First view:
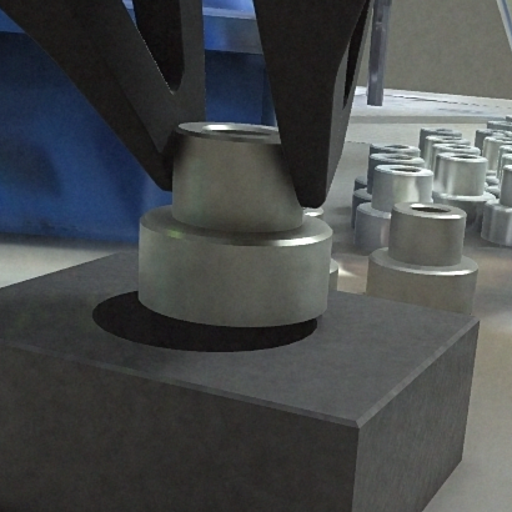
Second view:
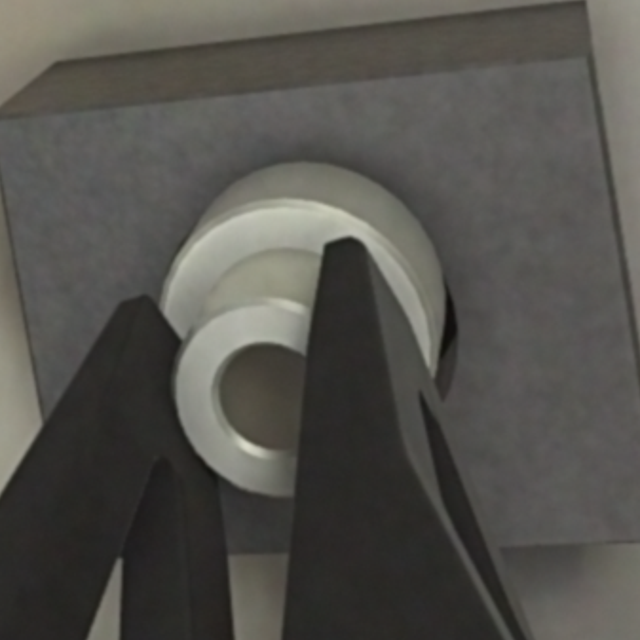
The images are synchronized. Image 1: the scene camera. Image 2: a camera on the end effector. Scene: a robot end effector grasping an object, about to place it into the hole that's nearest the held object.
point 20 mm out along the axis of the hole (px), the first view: (211,185)
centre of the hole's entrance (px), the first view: (206,316)
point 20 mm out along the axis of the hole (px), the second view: (275,413)
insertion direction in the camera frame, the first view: [-0.08, 0.94, 0.32]

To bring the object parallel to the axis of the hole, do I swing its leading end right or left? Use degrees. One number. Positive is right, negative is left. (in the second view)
0
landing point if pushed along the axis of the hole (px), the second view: (315,283)
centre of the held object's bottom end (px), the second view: (312,290)
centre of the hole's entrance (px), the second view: (306,328)
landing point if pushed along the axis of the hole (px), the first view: (233,310)
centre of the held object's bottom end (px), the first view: (233,298)

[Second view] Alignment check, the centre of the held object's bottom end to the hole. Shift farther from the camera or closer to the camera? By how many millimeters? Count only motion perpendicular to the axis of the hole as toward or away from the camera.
5 mm farther

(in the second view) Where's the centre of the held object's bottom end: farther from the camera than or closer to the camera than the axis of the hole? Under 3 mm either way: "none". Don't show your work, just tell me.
closer
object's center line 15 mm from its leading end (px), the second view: (290,349)
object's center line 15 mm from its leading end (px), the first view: (238,203)
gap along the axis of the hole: 2 mm
